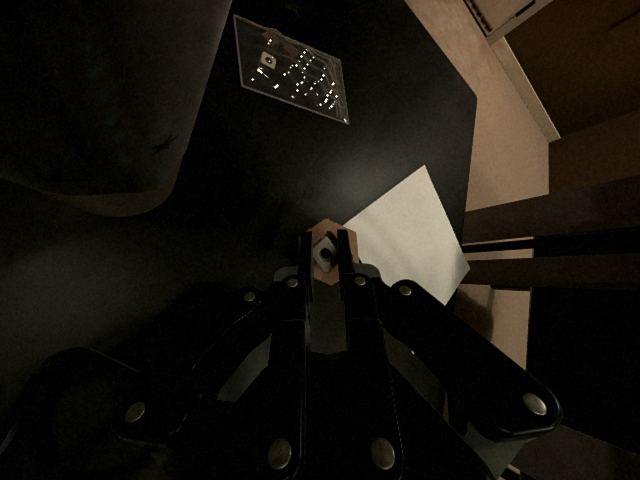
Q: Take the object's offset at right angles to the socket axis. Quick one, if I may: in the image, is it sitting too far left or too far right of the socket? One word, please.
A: left
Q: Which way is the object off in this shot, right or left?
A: It's off to the left.
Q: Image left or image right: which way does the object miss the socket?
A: Image left
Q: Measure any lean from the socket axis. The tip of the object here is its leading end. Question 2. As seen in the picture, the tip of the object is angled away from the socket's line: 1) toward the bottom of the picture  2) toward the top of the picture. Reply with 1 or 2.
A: 2
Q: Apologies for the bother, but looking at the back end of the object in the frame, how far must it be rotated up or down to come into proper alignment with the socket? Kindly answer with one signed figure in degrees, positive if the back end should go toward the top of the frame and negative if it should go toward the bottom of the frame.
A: +5°
